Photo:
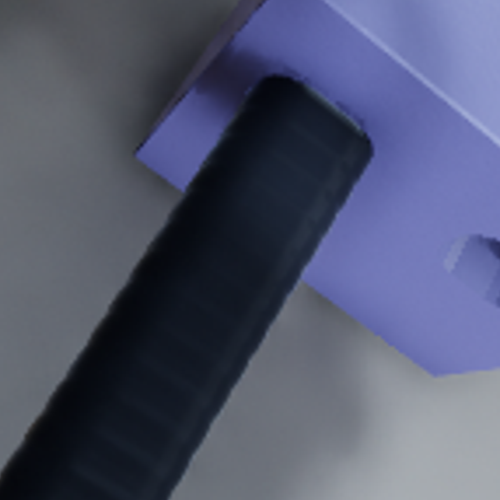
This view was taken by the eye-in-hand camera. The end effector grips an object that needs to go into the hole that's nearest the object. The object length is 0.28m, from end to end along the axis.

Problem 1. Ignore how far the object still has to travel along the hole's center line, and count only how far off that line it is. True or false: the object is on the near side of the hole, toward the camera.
True
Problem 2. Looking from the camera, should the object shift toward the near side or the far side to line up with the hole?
Far side
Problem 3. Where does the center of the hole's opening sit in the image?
[308, 126]
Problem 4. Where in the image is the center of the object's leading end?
[312, 121]
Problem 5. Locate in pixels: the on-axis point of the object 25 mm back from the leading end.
[255, 212]
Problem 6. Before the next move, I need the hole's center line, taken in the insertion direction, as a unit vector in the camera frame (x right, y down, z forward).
[0.50, -0.81, 0.31]
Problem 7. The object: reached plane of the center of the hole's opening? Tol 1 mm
yes
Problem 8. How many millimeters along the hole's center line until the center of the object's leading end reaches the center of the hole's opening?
0.6 mm
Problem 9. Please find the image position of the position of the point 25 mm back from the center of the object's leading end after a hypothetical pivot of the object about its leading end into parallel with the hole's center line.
[255, 213]
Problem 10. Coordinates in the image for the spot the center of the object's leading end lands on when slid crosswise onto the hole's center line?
[306, 128]
